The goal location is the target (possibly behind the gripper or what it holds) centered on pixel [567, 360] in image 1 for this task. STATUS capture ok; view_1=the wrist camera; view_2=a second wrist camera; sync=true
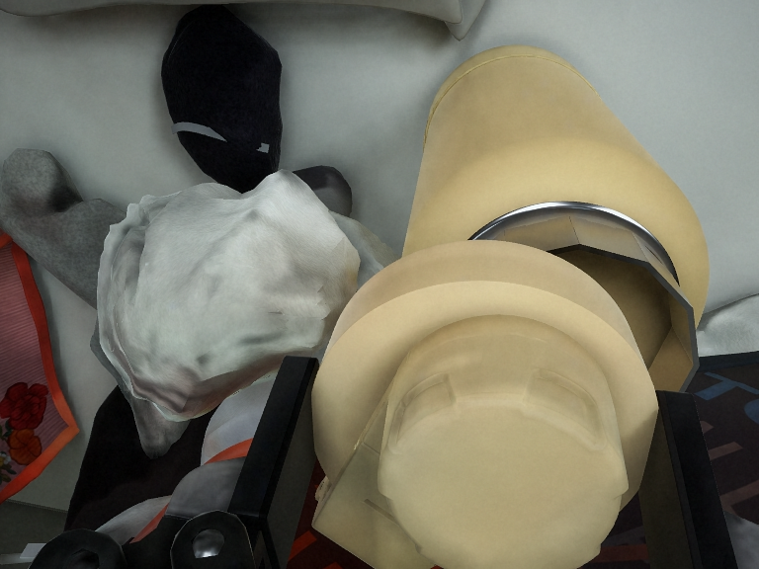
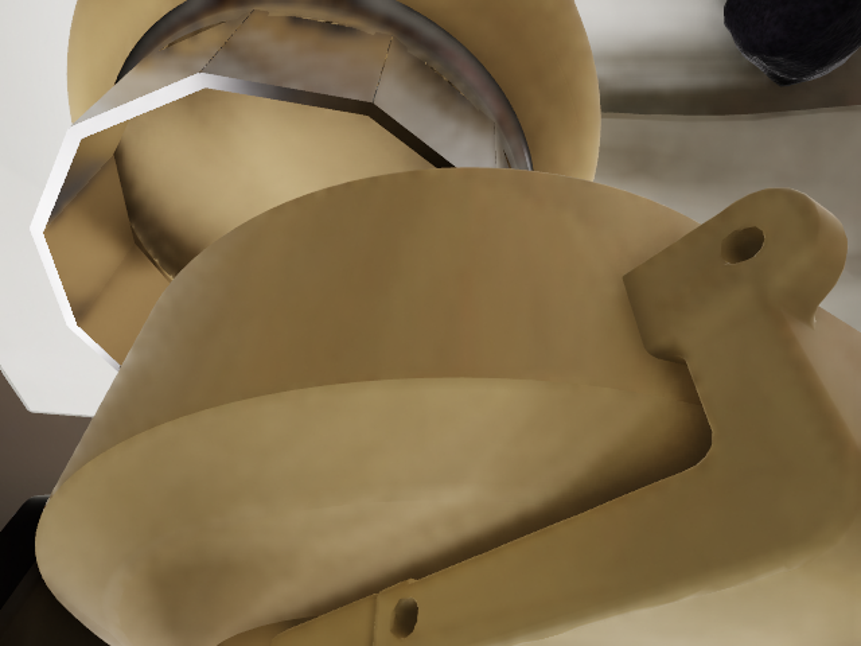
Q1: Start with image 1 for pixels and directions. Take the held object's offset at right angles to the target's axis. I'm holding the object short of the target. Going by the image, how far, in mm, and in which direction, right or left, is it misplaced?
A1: 21.3 mm, left
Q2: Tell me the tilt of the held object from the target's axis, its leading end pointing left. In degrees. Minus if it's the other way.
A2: -1
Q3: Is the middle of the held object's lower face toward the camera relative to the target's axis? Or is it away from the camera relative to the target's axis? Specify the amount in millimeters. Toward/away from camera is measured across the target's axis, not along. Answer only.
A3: toward, 8.7 mm
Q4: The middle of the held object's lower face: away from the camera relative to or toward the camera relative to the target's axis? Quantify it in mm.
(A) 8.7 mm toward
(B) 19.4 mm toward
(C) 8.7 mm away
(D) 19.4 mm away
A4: A
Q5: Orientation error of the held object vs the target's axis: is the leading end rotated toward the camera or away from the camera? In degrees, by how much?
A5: 0 deg
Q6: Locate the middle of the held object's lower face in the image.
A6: [477, 379]
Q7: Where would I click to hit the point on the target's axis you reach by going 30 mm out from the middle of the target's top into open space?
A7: [585, 439]
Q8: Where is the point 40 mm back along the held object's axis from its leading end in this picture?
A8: [476, 512]
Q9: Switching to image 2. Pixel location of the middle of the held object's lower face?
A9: [460, 445]
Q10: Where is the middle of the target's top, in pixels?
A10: [288, 317]
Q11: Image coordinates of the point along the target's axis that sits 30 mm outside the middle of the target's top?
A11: [216, 535]
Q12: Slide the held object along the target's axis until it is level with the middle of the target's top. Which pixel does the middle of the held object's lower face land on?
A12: [462, 337]
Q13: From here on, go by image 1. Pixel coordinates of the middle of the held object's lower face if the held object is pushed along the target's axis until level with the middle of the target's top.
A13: [476, 340]
